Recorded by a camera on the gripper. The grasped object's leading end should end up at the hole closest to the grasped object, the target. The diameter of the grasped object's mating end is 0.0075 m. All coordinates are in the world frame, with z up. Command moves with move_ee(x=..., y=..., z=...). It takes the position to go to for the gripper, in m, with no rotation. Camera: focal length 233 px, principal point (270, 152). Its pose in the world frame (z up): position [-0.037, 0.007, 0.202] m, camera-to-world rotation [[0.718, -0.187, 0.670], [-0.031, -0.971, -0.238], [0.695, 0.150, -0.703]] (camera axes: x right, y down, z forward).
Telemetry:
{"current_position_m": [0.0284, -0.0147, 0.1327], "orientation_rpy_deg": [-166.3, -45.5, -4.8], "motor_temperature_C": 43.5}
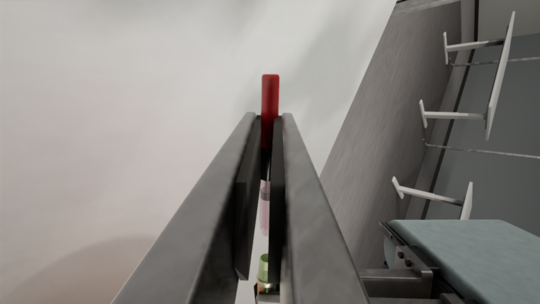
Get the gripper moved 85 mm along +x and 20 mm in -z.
move_ee(x=0.1134, y=-0.0147, z=0.1127)
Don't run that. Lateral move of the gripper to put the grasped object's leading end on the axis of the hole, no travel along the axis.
move_ee(x=0.0330, y=-0.0152, z=0.1289)
